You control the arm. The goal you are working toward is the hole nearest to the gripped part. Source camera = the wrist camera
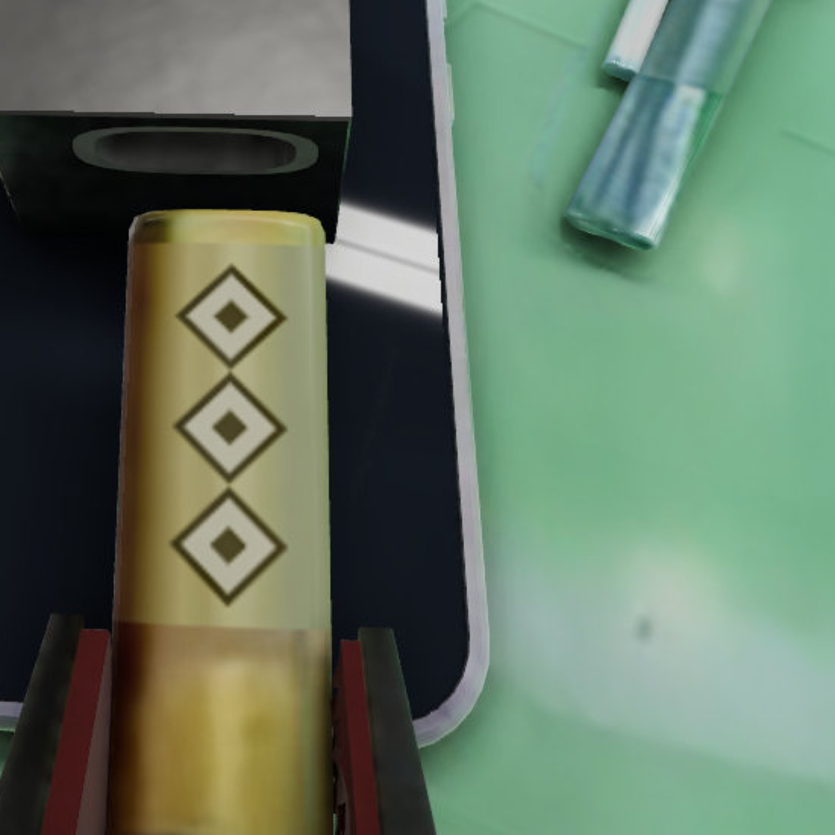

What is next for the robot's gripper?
Swing the gripped part's back end 10° towards the camera, pivoting on its leading end. Move the gripped part 4 mm left and 6 mm away from the camera. Then push it straight in.
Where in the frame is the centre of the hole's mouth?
(194, 151)
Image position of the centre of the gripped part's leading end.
(226, 217)
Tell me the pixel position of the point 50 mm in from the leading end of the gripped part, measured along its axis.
(220, 663)
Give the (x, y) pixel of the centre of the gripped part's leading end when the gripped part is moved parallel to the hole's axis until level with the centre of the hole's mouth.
(229, 131)
